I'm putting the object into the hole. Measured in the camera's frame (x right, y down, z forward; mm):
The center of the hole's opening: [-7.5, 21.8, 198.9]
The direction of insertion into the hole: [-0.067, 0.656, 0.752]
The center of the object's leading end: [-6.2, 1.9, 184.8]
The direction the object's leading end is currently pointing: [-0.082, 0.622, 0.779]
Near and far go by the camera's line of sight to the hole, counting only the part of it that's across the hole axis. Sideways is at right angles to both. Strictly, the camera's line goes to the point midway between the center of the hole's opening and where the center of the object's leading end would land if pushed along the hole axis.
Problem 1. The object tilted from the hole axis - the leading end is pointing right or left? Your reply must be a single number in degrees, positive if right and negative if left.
-1
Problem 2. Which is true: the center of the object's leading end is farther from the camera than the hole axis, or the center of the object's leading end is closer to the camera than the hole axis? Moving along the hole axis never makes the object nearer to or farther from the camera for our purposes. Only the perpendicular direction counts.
farther
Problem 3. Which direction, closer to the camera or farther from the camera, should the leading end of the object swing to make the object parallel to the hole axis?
closer
